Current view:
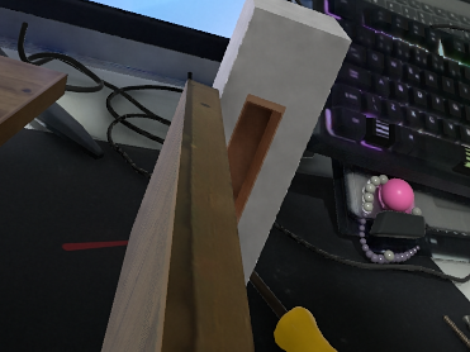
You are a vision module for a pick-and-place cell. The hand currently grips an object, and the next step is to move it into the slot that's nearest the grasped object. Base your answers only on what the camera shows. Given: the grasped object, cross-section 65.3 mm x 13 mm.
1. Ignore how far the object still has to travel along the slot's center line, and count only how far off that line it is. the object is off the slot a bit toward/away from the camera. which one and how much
toward, 13.0 mm
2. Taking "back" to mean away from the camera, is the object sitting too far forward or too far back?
too far forward
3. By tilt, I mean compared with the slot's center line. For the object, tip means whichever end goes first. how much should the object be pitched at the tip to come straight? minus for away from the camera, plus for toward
+8°
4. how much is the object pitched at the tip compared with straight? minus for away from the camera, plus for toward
-8°
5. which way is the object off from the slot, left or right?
left
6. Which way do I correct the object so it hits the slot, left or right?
right
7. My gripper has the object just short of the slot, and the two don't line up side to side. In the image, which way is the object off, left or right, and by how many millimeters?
Left, 24.8 mm
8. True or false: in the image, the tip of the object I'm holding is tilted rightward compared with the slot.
False
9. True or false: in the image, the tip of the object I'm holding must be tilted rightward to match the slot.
True
